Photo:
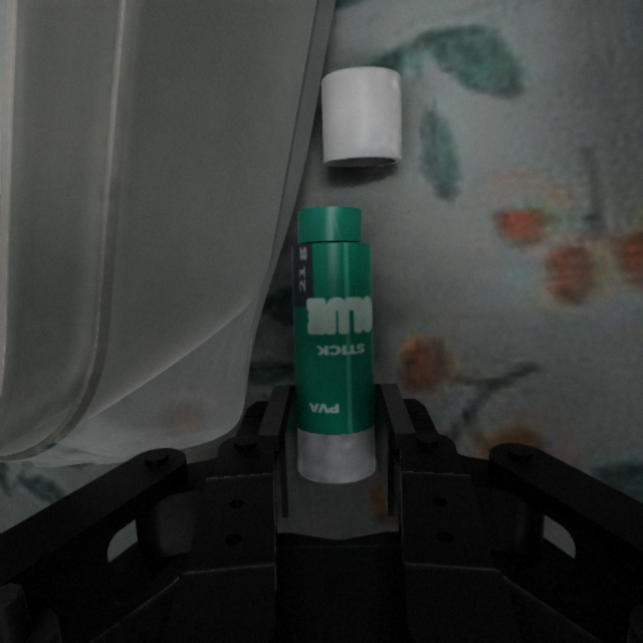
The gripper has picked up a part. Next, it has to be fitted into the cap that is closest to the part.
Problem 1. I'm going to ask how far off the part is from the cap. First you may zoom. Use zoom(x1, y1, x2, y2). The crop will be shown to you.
zoom(120, 110, 500, 490)
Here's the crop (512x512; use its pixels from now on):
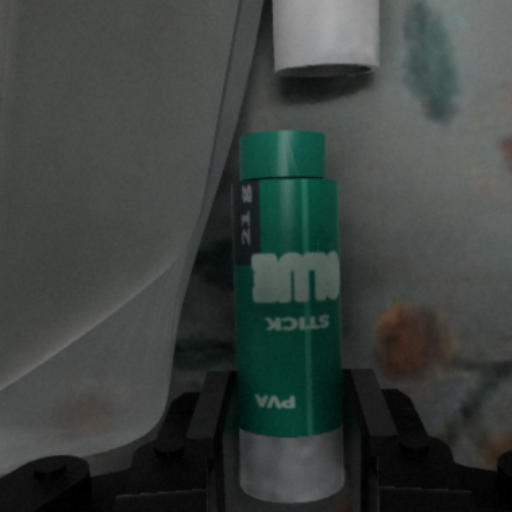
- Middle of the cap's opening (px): (326, 71)
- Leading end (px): (282, 136)
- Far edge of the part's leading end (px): (284, 142)
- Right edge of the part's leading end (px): (326, 135)
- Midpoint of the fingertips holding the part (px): (290, 422)
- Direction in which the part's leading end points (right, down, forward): [-0.03, -1.00, -0.06]
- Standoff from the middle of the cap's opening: 14.9 mm
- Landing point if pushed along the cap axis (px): (280, 67)

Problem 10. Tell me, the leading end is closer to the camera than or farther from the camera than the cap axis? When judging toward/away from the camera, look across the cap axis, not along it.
Closer

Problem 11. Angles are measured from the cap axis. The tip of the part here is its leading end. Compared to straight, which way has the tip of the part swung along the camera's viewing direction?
Away from the camera

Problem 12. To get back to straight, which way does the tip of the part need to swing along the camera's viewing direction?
Toward the camera
